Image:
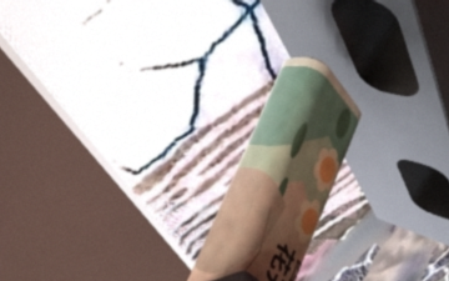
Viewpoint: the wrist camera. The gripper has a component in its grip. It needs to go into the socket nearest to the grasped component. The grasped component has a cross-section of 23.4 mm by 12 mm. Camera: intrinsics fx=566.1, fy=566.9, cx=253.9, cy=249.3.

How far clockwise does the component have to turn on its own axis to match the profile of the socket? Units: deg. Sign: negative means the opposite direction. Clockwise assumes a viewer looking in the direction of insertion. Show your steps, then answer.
Across its leading end, its midline runs from [303, 88] to [346, 87]
Matched to the socket, that would run from [302, 87] to [347, 89]
So it's rolled about 4° counterclockwise
So: 4
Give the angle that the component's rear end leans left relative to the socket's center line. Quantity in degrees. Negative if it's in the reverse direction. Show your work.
Leading end at [324, 88]
30 mm back along its center line: [274, 207]
If it were straight, that would be at [248, 193]
The difference has a component of 29.3 px right
At about 4.65 px/mm, that's 29.3 / 4.65 = 6.3 mm
Its rear end leans asin(6.3 / 30) = 12° that way, so its leading end points left
So: -12
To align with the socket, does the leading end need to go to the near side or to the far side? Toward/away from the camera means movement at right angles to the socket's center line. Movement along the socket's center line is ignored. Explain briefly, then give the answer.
Leading end at [324, 88], socket at [376, 50]
Gap along the axis ≈ 13.6 mm
Pushed straight in, it lands at [356, 43]
Its miss has a component of 5.9 px to the far side
Scale that way ≈ 2.53 px/mm
Offset = 5.9 / 2.53 = 2.3 mm
So: Near side
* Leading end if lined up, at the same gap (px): [343, 95]
